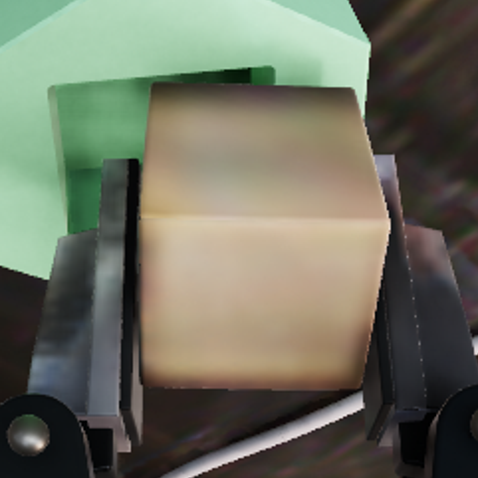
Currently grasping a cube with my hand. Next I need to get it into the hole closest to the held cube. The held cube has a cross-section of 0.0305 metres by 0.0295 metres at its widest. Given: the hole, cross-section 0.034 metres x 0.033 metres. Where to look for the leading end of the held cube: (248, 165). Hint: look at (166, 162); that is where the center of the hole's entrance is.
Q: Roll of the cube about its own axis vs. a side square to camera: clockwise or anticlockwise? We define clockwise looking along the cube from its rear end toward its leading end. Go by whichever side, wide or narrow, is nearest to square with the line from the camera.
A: clockwise
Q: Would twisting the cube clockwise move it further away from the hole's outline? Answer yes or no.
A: Yes
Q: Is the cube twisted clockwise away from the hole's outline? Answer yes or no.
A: Yes
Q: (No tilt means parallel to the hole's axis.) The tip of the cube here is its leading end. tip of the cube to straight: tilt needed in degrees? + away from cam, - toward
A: -7°
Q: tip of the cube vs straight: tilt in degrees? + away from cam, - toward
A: +7°
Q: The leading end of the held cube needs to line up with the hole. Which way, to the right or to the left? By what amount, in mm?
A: 12.4 mm left
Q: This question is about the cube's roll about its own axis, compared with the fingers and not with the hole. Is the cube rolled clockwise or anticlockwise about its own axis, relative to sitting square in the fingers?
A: clockwise
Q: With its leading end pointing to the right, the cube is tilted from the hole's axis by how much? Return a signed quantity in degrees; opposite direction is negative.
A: +6
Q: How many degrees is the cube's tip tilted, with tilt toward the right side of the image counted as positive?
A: 6°
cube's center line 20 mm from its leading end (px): (253, 245)
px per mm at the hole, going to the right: 6.4
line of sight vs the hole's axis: 39°
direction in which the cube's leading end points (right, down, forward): [-0.01, -0.47, 0.88]
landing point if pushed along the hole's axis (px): (244, 152)
